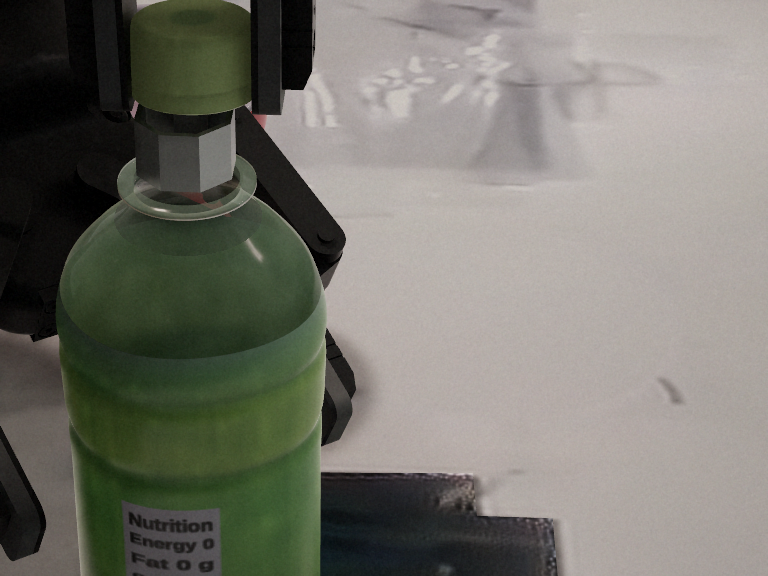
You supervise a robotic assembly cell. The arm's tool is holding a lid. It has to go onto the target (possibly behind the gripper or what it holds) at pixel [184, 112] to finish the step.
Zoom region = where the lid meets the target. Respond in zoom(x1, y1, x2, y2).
zoom(70, 0, 270, 200)
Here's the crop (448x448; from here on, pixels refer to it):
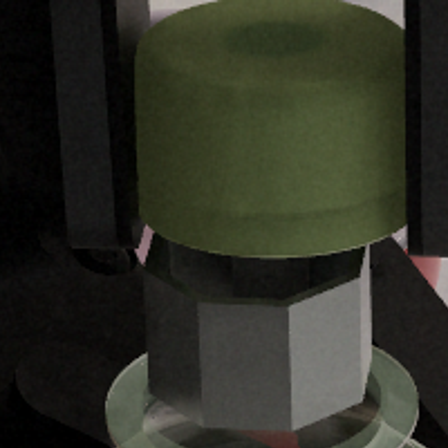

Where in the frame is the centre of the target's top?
(256, 251)

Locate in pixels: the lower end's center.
(278, 203)

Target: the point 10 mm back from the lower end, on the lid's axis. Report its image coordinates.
(276, 112)

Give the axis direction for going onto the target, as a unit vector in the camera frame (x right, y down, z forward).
[-0.02, 0.83, 0.55]

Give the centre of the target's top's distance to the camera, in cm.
52.8 cm

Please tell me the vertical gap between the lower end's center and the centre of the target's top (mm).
2

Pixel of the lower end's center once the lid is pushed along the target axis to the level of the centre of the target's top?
(279, 223)

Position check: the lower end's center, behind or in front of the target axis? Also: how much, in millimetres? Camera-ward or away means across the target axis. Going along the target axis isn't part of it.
6 mm behind

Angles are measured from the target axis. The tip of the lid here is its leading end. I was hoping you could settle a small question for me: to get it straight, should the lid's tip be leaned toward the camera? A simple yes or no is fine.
No
